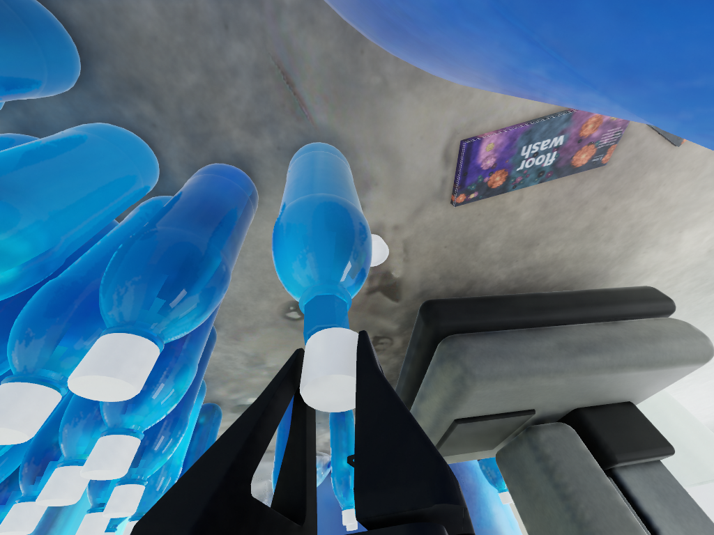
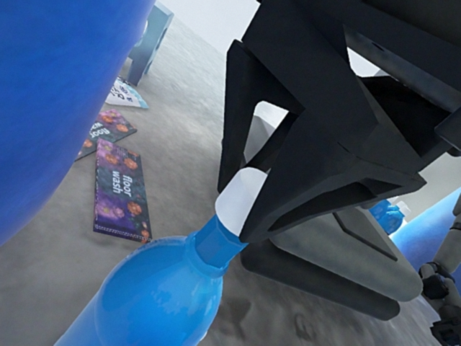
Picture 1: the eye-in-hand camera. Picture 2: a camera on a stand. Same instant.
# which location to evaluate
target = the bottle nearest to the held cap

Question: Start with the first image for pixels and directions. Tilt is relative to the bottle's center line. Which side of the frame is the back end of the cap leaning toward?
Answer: Left

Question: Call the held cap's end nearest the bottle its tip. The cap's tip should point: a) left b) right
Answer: a

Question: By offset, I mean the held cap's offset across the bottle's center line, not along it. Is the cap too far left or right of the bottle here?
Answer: right

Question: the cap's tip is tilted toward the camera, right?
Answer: no

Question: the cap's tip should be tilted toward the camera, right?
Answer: yes
